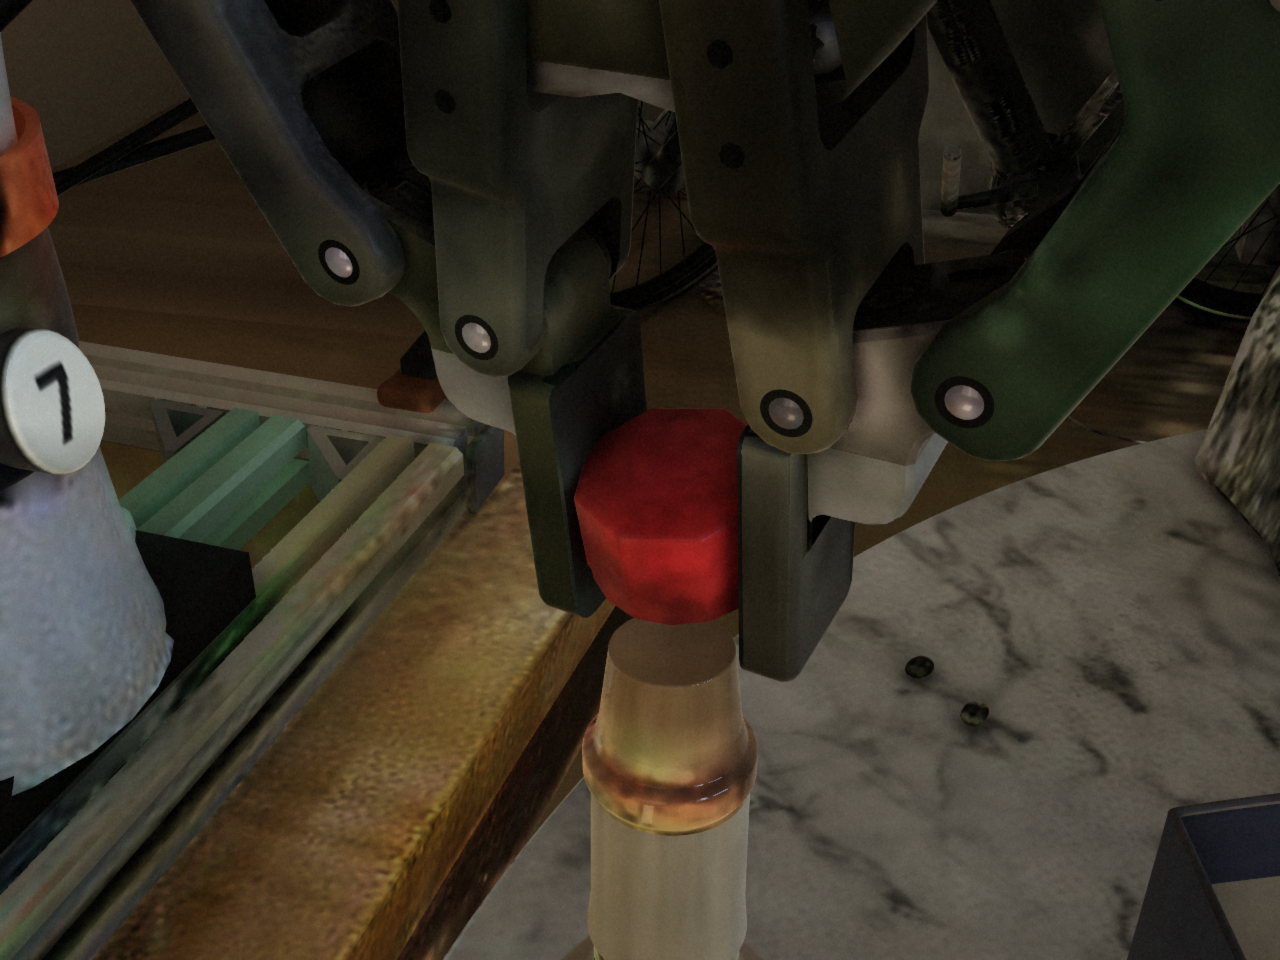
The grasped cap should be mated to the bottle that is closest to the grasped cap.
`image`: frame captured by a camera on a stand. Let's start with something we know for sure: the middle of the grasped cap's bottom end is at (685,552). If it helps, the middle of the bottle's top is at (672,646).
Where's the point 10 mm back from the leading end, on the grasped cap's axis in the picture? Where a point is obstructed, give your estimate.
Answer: (678,496)
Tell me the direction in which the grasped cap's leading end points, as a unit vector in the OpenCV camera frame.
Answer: [0.12, 0.72, 0.68]
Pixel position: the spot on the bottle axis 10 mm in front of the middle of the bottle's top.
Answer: (673,588)
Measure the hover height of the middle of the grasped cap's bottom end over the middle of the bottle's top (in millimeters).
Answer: 22
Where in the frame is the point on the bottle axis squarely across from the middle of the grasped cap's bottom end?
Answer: (674,514)
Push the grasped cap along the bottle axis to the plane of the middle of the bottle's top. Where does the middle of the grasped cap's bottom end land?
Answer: (682,687)
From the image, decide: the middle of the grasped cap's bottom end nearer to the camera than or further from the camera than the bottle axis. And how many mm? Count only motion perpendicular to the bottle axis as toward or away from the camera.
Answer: 9 mm nearer
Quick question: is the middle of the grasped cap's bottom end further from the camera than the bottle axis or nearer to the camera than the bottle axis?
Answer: nearer
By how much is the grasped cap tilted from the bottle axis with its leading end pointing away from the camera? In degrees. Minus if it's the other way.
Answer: 13
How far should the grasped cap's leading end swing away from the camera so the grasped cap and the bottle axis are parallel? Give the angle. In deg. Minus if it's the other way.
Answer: -13
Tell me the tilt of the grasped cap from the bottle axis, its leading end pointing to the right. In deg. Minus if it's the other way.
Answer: 6
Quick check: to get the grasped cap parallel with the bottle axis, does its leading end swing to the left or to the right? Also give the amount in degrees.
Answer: 6° left
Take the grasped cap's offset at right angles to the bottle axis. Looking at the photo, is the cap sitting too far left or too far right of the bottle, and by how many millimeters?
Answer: Too far right, 2 mm
